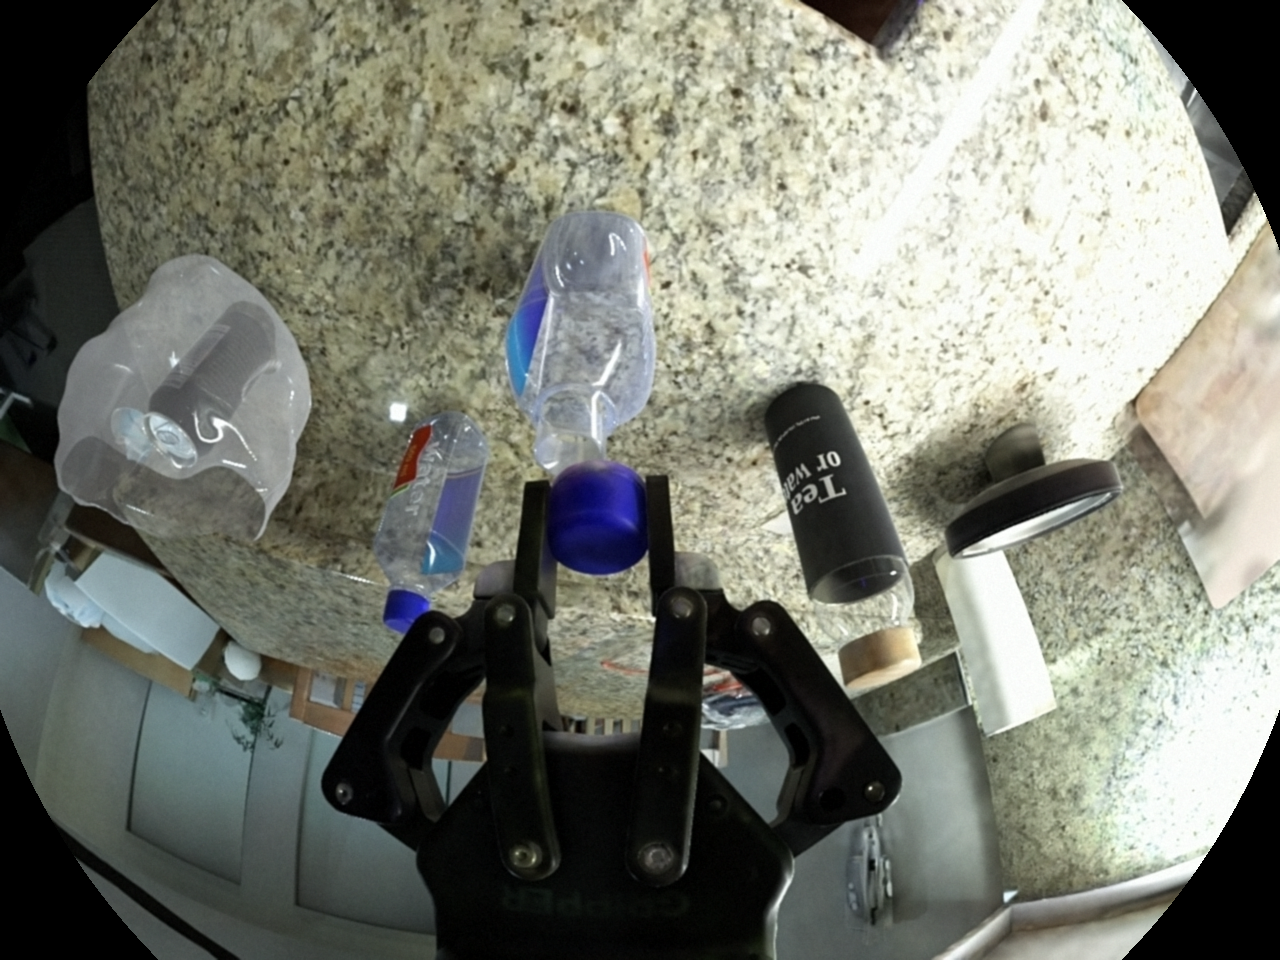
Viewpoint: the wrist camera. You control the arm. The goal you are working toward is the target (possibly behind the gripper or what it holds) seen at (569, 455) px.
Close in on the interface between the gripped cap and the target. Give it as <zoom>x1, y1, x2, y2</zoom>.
<zoom>500, 380, 720, 600</zoom>
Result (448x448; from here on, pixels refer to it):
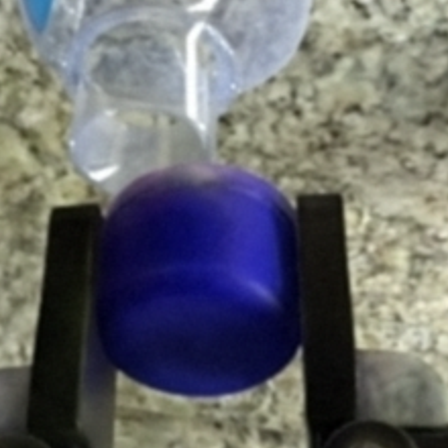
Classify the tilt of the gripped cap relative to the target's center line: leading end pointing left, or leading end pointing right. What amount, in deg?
1 degree right
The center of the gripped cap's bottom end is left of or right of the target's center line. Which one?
right
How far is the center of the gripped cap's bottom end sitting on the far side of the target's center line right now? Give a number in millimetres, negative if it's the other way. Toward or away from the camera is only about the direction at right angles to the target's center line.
-2.7
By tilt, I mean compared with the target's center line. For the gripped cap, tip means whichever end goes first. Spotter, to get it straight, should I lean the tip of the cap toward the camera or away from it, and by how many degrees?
Toward the camera, 6°
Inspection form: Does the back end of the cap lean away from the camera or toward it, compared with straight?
The back end leans 6° toward the camera.
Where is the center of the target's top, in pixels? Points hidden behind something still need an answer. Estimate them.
[141, 153]
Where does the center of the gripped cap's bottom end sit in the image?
[202, 235]
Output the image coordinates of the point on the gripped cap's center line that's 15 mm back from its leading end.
[198, 310]
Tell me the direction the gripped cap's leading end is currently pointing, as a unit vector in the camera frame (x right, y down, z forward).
[-0.03, -0.70, 0.71]
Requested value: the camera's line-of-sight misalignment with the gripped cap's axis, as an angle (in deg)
47
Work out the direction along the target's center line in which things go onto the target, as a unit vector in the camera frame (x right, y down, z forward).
[-0.03, -0.77, 0.64]
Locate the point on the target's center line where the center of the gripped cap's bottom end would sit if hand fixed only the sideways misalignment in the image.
[133, 241]
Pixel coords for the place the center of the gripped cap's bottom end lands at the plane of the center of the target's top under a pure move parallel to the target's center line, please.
[205, 146]
